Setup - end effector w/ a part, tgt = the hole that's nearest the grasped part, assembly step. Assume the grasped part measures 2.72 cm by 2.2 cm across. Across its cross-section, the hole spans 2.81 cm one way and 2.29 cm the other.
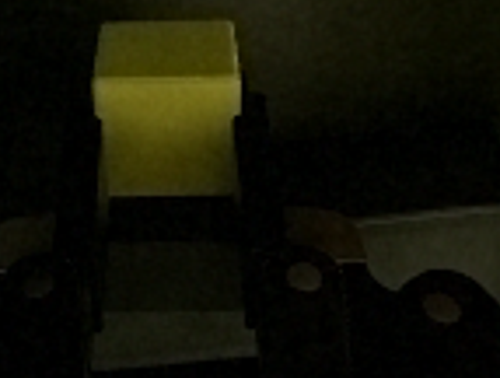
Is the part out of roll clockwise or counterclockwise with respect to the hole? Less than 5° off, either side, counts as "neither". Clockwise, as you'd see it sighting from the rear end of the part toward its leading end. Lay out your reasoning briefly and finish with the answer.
Across its leading end, its midline runs from [105, 163] to [236, 160]
Matched to the hole, that would run from [105, 163] to [236, 160]
So it's rolled about 0°
Answer: neither
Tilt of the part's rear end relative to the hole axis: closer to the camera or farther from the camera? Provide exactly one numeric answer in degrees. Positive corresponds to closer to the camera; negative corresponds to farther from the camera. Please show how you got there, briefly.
Leading end at [170, 162]
20 mm back along its center line: [167, 81]
If it were straight, that would be at [167, 87]
The difference has a component of 6.6 px farther from the camera
At about 3.32 px/mm, that's 6.6 / 3.32 = 2.0 mm
Its rear end leans asin(2.0 / 20) = 6° that way, so its leading end points closer to the camera
Answer: -6
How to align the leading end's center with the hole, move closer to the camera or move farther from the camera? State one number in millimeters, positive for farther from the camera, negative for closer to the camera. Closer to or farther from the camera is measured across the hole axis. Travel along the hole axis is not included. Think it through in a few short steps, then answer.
Leading end at [170, 162], hole at [159, 158]
Gap along the axis ≈ 6.7 mm
Pushed straight in, it lands at [171, 185]
Its miss has a component of 27.4 px closer to the camera
Scale that way ≈ 3.41 px/mm
Offset = 27.4 / 3.41 = 8.0 mm
Answer: 8.0
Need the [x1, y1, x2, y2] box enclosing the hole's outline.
[91, 121, 226, 199]
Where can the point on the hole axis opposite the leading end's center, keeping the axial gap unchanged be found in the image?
[157, 135]
